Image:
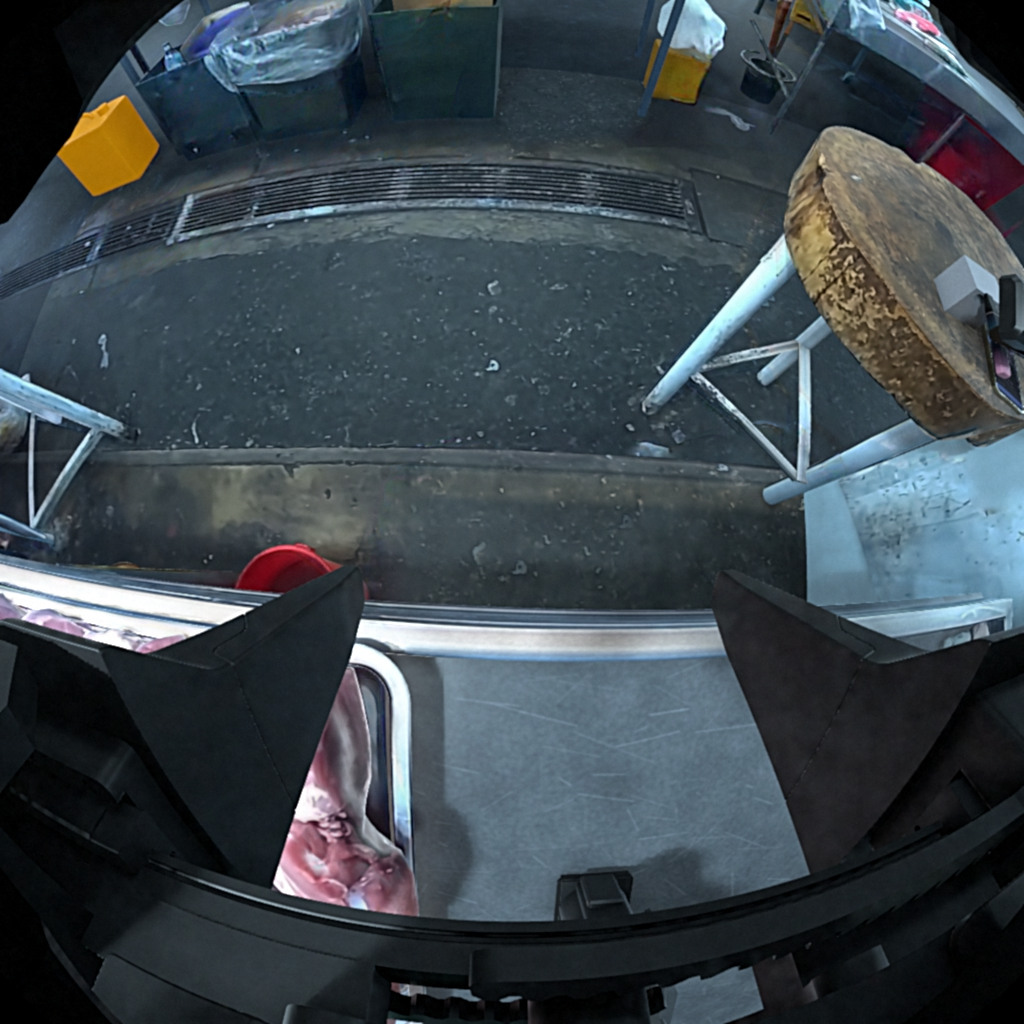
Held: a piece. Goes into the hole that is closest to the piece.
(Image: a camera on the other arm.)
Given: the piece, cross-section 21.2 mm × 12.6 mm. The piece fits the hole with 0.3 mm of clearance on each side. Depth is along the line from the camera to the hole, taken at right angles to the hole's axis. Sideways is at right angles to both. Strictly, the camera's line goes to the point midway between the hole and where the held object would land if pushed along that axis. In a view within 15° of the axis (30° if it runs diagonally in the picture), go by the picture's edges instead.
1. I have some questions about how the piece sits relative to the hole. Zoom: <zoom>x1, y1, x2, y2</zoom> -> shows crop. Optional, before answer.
<zoom>924, 260, 1024, 360</zoom>
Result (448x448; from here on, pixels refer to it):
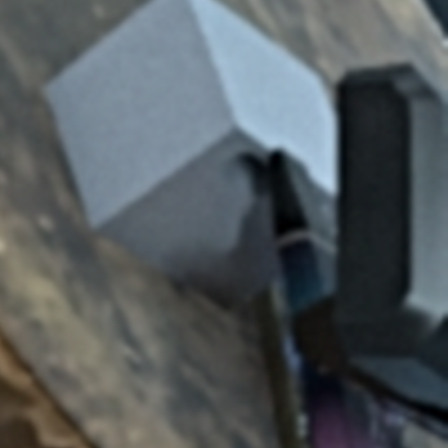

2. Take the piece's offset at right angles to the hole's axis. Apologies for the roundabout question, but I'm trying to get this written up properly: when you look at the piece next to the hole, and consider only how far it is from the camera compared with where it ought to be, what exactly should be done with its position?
Move it farther from the camera

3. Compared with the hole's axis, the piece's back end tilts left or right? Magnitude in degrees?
left, 6°

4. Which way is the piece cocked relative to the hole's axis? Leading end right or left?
right

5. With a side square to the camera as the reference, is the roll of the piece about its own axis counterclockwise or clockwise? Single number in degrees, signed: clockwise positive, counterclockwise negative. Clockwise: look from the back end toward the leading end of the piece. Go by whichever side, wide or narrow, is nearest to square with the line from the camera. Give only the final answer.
-30

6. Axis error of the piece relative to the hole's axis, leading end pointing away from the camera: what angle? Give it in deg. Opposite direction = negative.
-4

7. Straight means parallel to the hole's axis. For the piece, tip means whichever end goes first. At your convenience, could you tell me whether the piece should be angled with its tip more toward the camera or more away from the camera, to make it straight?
Away
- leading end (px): [286, 158]
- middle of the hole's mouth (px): [252, 174]
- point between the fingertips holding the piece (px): [316, 352]
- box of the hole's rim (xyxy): [219, 151, 284, 197]
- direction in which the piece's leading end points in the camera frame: [0.12, -0.99, 0.04]
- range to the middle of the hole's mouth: 65.5 cm
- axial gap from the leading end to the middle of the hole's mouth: 0.8 mm
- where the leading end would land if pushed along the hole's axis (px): [286, 155]
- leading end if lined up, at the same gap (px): [253, 177]
